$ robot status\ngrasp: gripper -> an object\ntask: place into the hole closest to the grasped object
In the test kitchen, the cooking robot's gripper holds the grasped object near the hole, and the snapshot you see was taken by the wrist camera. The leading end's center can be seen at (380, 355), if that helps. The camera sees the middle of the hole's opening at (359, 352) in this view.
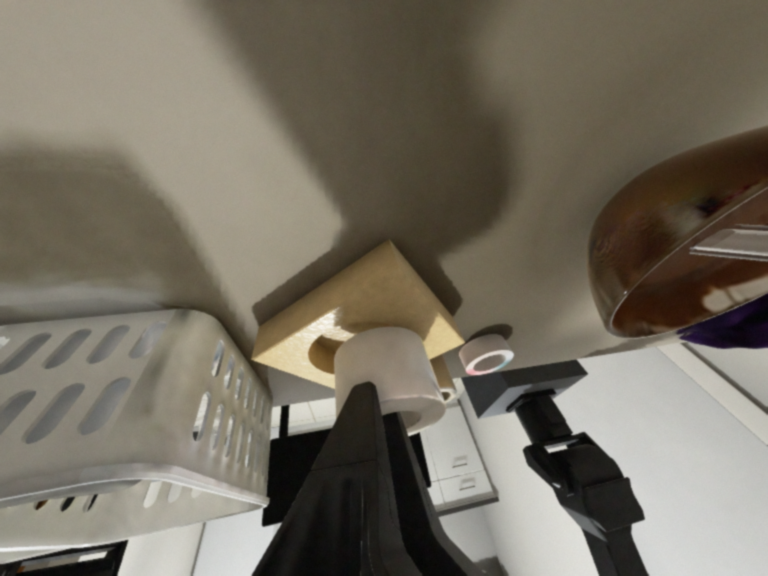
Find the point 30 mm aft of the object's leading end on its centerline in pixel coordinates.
(388, 401)
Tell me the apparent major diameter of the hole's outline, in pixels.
99 px
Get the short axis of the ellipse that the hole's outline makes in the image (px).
52 px
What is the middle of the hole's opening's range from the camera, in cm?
16.3 cm
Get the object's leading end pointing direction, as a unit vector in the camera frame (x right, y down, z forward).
[-0.18, -0.66, 0.73]
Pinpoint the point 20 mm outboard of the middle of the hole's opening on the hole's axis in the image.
(362, 381)
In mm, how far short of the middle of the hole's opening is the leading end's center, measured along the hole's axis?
3.4 mm
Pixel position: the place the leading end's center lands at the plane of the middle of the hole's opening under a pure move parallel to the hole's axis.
(379, 351)
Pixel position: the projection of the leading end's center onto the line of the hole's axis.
(359, 356)
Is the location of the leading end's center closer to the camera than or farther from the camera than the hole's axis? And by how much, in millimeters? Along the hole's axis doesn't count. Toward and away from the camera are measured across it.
farther, 3.9 mm
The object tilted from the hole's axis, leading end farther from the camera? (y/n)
yes
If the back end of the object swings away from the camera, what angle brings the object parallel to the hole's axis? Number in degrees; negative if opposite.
3
